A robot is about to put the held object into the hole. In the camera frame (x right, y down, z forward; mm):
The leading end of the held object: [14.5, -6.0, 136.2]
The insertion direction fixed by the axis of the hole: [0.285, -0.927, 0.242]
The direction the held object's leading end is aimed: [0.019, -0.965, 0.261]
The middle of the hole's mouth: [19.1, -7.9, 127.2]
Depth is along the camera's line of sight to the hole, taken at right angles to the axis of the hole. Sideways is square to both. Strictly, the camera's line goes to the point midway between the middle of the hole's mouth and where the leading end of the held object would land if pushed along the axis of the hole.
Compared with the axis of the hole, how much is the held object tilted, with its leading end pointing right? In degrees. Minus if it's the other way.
-15
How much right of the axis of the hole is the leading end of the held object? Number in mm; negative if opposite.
-5
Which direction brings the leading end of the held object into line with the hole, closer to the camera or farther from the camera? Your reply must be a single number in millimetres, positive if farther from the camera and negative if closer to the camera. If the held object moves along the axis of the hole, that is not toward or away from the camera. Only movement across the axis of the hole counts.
-9
